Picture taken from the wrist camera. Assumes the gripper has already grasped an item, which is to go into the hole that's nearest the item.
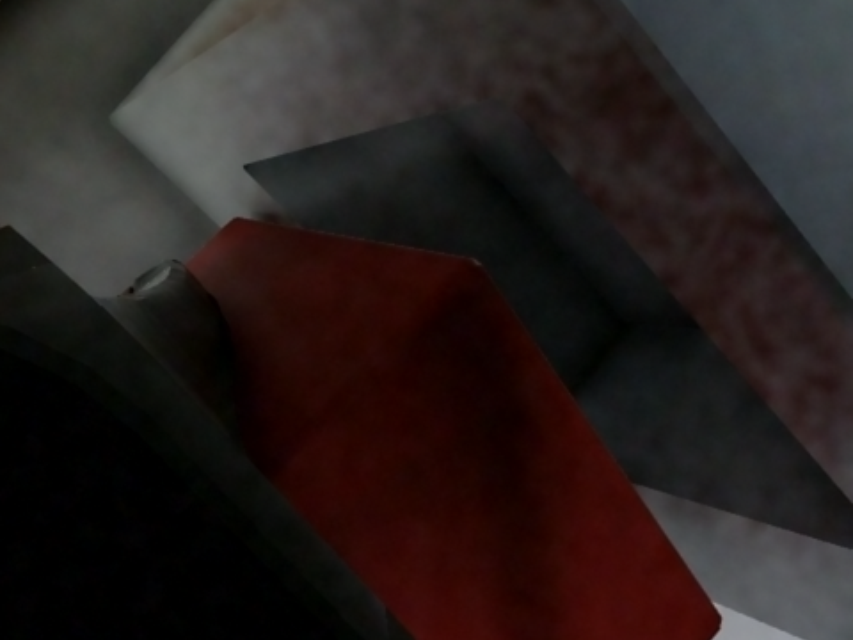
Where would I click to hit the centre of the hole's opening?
(520, 334)
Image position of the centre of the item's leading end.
(458, 397)
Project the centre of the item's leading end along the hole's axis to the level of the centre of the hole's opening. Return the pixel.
(480, 369)
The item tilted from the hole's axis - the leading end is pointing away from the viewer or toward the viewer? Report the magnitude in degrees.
2 deg away
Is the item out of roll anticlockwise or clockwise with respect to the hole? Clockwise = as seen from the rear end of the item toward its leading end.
Clockwise
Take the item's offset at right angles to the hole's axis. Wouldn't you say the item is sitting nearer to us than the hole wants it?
No
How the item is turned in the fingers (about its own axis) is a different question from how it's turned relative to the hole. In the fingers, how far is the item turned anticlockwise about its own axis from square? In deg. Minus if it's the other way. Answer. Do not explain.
-7
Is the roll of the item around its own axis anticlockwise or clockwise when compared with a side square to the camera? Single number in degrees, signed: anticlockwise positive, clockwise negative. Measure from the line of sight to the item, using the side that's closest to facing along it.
-35
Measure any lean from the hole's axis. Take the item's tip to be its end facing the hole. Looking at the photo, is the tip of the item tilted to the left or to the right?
To the right.
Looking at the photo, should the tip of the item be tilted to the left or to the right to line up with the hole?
To the left.
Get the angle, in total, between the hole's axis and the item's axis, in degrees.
6
